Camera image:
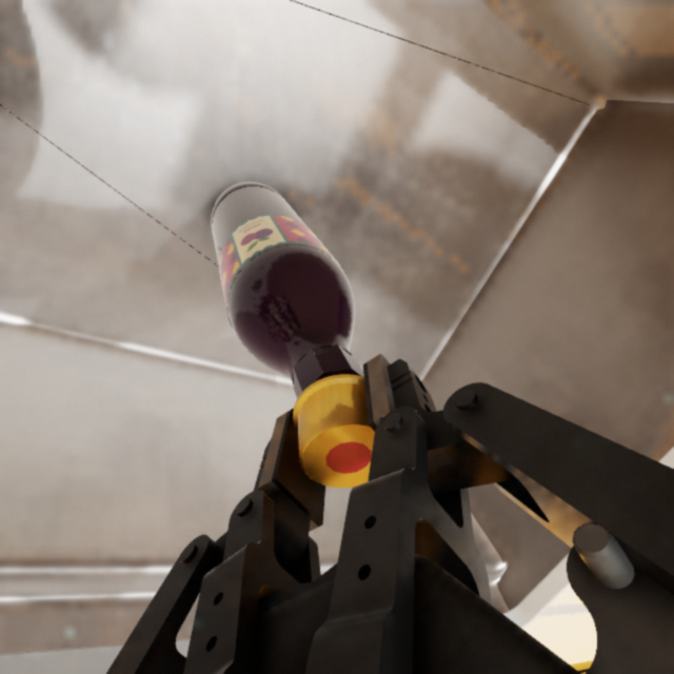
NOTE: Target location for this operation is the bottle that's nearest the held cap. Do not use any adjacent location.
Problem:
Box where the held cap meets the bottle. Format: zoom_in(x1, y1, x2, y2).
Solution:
zoom_in(270, 350, 410, 490)
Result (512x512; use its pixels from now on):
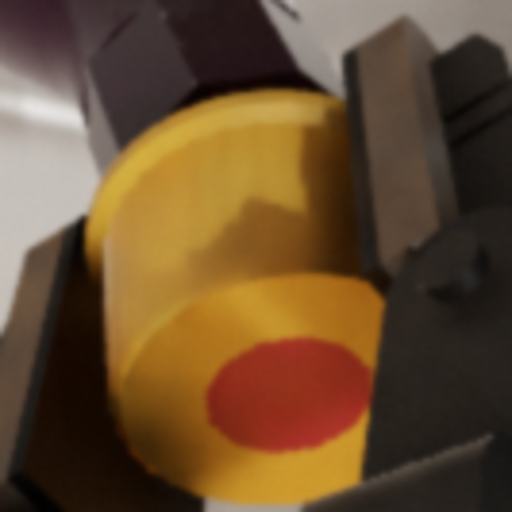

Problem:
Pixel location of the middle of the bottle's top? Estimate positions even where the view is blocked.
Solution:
(244, 179)

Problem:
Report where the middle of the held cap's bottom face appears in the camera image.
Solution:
(262, 229)

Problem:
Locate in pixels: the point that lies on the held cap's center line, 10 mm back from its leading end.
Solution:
(275, 307)

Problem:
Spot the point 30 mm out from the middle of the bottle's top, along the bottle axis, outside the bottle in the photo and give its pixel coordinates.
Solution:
(353, 407)

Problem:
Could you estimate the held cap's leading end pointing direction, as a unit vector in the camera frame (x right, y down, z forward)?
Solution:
[-0.10, -0.55, 0.83]

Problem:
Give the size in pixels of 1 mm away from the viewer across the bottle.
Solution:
7.6

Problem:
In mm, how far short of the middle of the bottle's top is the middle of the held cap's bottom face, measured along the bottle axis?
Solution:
7.1 mm

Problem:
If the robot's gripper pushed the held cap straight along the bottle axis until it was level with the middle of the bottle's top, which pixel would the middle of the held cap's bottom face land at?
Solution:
(240, 181)

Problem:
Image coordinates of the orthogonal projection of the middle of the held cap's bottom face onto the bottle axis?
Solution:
(267, 226)

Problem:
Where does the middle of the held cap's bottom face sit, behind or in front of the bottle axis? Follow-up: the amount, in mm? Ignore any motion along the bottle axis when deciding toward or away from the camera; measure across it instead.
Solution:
0.1 mm behind

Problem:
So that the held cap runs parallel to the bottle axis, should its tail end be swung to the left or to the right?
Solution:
Right

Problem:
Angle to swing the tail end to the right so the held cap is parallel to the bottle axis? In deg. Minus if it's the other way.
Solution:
11
